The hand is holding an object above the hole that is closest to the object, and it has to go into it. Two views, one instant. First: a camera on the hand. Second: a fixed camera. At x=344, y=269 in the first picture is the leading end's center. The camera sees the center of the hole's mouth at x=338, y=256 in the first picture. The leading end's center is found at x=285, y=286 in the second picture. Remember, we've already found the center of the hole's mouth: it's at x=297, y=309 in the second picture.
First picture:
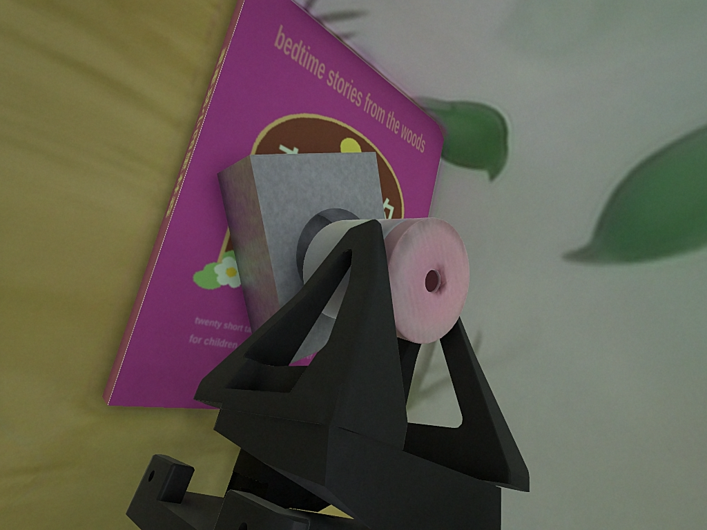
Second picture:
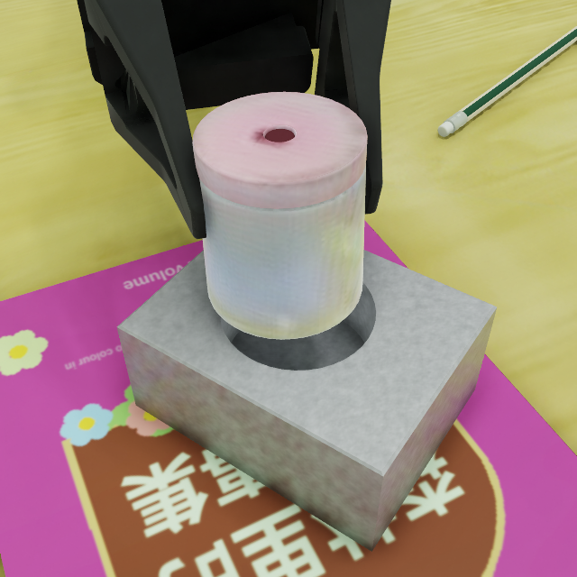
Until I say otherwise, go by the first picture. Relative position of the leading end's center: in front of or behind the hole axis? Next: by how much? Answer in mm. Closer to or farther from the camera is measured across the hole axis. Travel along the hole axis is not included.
0.3 mm in front
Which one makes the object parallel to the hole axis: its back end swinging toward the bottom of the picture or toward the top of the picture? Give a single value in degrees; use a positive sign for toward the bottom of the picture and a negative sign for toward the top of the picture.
-2.7
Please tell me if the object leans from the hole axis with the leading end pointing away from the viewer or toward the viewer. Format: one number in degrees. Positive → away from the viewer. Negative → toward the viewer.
1.2
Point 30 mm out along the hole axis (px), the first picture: x=379, y=257
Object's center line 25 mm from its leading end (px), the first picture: x=378, y=274
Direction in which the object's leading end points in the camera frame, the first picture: [-0.61, -0.07, 0.79]
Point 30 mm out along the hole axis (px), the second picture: x=298, y=238
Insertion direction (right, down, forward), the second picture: [0.01, 0.71, 0.71]
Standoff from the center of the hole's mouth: 5.4 mm
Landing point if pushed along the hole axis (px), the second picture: x=285, y=298
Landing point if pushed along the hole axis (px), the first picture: x=338, y=269
